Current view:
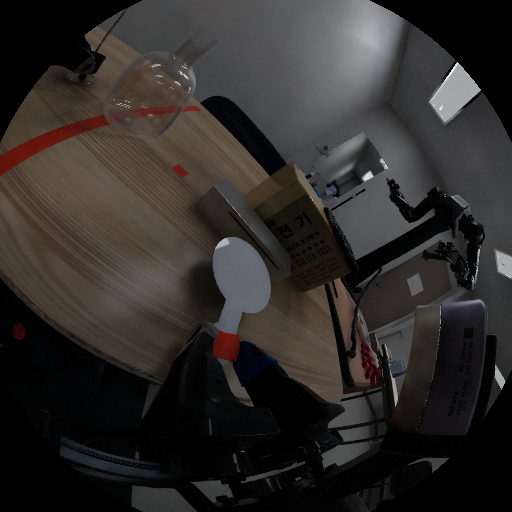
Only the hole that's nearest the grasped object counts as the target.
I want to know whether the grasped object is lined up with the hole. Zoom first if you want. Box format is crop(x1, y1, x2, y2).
crop(130, 160, 370, 400)
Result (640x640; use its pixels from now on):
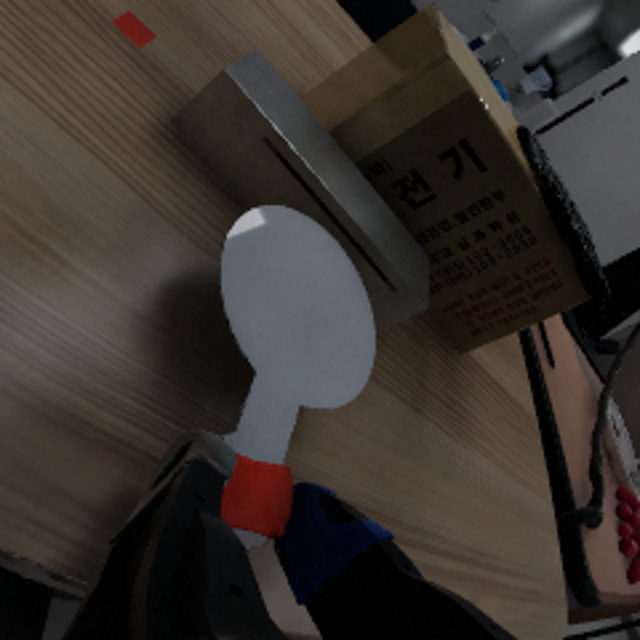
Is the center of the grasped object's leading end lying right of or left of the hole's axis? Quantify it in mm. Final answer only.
right, 0.4 mm
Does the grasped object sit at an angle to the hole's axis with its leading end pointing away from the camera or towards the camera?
towards
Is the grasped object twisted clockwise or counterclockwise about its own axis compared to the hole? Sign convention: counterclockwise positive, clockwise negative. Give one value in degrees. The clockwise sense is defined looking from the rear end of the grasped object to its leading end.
0.4
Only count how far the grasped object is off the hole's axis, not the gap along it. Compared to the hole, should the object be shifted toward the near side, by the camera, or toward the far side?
Toward the far side, 3.4 mm.
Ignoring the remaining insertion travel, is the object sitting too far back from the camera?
No.
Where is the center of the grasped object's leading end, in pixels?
[329, 234]
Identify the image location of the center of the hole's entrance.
[333, 219]
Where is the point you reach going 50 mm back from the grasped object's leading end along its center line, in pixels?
[295, 335]
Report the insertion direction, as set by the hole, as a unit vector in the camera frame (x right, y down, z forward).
[0.17, -0.54, 0.82]
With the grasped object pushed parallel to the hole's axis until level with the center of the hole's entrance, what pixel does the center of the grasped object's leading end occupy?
[337, 212]
